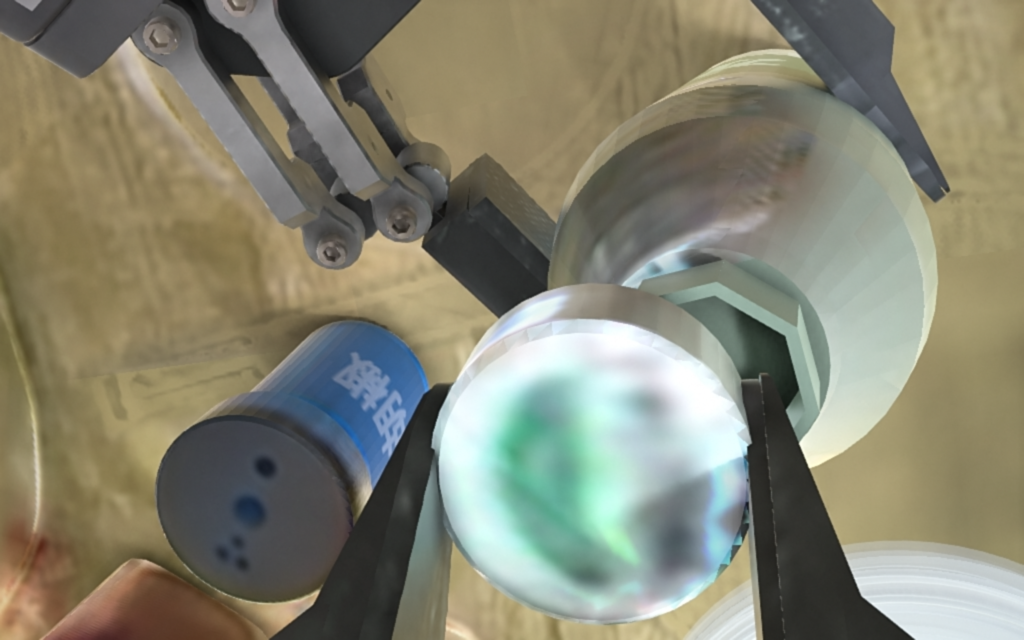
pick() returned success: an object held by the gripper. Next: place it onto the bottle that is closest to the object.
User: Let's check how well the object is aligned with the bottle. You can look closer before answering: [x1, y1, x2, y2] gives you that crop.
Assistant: [370, 20, 990, 640]
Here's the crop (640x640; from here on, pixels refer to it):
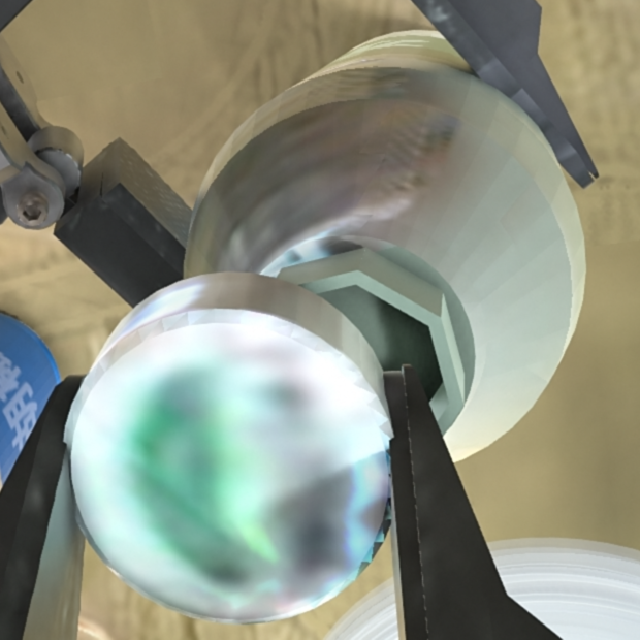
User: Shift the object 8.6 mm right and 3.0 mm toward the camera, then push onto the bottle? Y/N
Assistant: No. Swing the object's tail end 6 degrees left, pivoting on its leading end. Then make that move, and push it straight on.
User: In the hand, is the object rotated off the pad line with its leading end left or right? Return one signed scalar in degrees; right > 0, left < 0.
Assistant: 0
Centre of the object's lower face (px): [238, 418]
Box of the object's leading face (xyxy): [89, 270, 392, 556]
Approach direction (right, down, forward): [0.23, -0.27, 0.94]
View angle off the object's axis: 22 degrees
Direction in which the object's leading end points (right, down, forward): [0.13, -0.29, 0.95]
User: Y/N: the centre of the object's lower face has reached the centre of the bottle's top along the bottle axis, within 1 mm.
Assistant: No
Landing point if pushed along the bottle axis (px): [255, 382]
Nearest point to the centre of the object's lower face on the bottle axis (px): [331, 423]
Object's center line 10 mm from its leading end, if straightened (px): [221, 455]
